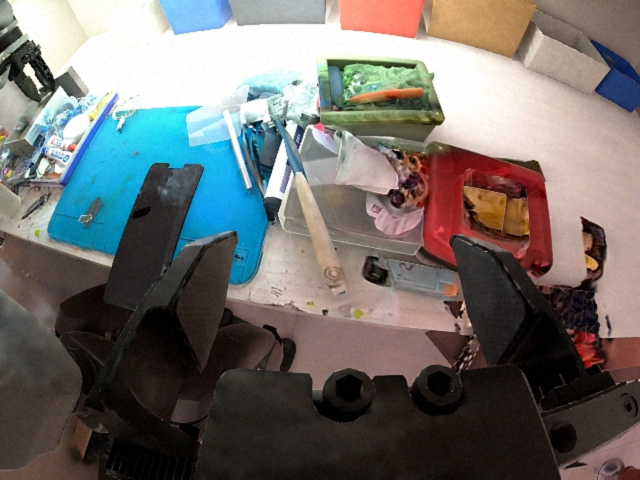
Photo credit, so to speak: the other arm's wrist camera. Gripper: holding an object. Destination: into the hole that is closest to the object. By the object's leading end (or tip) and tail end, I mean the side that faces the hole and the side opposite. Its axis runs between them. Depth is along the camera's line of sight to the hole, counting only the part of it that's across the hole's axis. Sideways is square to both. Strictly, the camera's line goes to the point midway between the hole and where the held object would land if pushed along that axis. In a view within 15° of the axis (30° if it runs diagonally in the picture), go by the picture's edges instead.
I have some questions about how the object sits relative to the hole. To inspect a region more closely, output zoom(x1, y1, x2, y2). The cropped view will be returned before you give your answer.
zoom(10, 30, 110, 130)
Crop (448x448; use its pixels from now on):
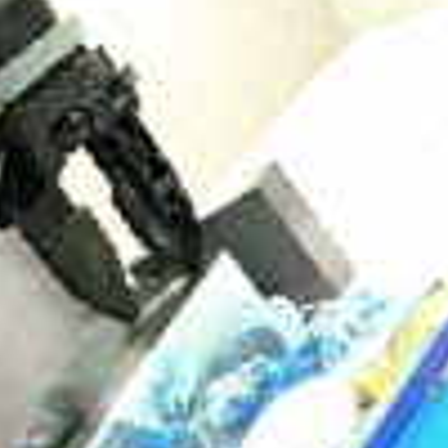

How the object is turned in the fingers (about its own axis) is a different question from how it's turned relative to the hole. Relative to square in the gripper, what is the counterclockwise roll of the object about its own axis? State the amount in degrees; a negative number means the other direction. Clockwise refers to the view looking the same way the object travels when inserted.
6

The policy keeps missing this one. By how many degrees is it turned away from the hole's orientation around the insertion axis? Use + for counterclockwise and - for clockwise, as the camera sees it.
7°

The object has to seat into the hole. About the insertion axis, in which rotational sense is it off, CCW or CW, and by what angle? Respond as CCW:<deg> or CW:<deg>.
CCW:7

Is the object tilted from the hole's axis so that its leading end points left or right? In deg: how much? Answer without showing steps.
5 deg right

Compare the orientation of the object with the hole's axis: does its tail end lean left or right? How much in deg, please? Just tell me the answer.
5 deg left
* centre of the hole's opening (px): (186, 253)
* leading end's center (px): (174, 283)
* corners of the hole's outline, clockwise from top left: (151, 270), (216, 229), (222, 236), (157, 277)
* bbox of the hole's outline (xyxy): [151, 229, 222, 277]
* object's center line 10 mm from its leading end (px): (162, 299)
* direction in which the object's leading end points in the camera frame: [-0.14, -0.87, 0.46]
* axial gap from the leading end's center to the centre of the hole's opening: 18 mm
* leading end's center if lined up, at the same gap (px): (168, 282)
